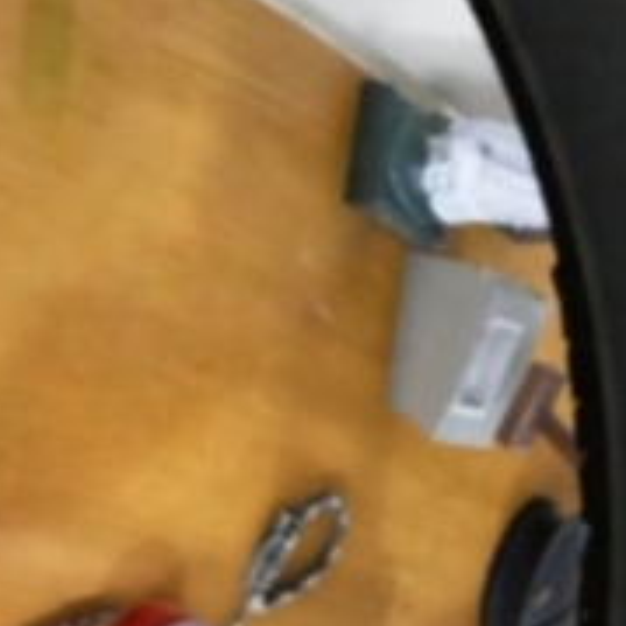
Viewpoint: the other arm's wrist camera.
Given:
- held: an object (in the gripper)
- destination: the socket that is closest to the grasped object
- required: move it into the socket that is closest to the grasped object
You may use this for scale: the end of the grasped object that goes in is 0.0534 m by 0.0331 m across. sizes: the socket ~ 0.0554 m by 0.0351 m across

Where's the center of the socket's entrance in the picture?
[488, 368]
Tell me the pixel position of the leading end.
[523, 399]
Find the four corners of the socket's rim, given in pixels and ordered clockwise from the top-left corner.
[492, 324], [519, 331], [483, 410], [456, 406]
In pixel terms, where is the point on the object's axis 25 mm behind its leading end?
[549, 426]
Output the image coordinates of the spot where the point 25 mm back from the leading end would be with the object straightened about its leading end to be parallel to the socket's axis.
[549, 424]
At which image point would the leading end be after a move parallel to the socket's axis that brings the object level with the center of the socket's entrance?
[496, 375]
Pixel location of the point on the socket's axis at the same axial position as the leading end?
[515, 393]
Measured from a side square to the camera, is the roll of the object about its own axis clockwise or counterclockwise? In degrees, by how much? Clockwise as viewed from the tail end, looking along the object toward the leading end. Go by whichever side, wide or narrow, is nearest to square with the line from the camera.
16° counterclockwise
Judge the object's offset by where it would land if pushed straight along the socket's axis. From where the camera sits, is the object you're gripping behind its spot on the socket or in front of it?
Behind
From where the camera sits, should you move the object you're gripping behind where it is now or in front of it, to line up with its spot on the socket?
In front
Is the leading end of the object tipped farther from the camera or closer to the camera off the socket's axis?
closer
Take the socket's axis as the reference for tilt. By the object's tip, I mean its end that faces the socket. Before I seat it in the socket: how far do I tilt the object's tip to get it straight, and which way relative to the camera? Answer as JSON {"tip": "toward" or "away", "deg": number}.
{"tip": "away", "deg": 4}
